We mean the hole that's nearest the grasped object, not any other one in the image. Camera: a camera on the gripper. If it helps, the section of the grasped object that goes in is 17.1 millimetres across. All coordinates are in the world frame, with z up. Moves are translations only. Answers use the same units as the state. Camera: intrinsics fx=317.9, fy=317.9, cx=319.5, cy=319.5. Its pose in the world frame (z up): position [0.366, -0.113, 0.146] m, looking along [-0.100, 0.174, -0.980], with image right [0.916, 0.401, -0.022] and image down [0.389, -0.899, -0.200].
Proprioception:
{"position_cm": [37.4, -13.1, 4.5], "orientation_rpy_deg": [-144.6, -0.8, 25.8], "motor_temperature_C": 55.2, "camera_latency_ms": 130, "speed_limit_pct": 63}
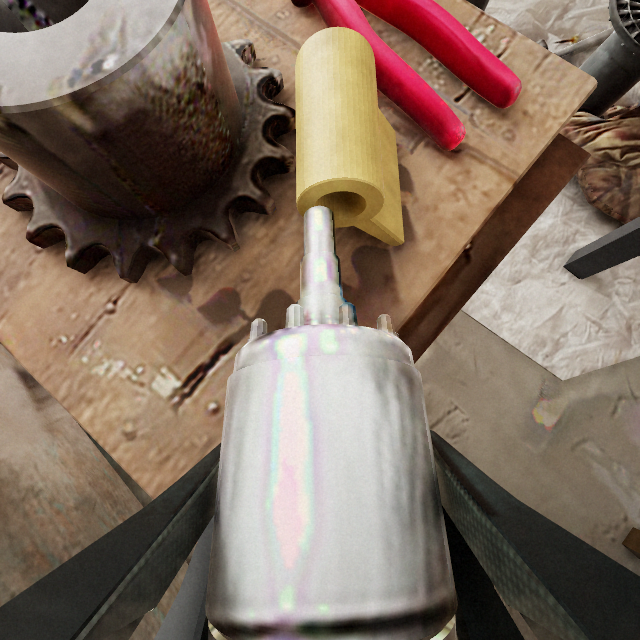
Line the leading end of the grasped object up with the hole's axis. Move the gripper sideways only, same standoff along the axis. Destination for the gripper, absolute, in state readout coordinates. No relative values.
[38.1, -12.8, 4.5]
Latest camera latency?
130 ms
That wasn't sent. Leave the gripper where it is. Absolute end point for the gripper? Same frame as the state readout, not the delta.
[37.4, -13.1, 4.5]
